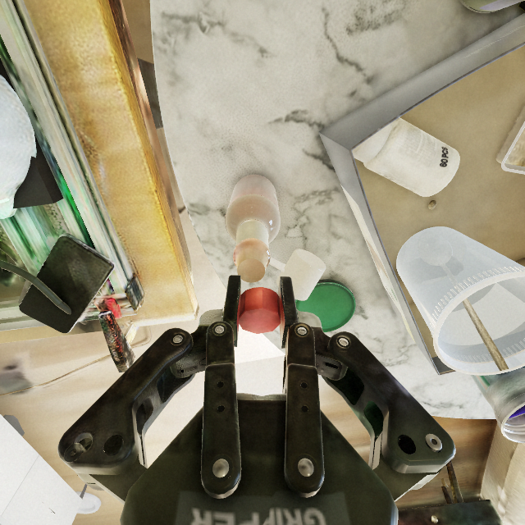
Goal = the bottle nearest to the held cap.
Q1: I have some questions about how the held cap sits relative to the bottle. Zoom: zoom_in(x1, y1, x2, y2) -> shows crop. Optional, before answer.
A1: zoom_in(210, 250, 320, 360)
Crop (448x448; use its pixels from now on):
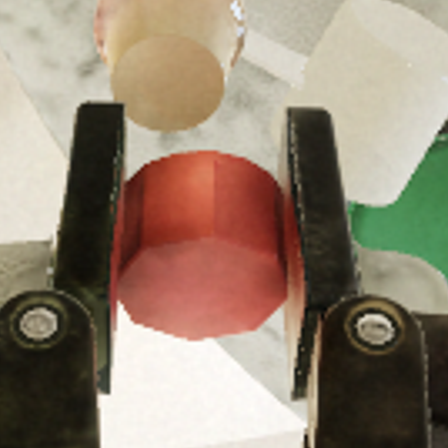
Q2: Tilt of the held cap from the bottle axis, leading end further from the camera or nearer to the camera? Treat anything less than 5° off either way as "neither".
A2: nearer
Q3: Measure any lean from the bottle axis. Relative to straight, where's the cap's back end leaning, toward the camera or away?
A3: It's leaning away from the camera.
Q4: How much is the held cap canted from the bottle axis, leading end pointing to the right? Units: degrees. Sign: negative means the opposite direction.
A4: 0
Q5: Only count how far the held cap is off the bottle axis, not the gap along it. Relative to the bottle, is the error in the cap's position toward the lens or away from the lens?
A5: Away from the lens
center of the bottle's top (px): (168, 85)
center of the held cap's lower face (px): (201, 207)
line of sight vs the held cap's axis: 51°
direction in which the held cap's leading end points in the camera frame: [0.00, -0.68, 0.73]
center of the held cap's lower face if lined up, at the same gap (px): (165, 162)
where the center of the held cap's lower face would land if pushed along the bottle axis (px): (201, 126)
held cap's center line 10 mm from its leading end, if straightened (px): (201, 250)
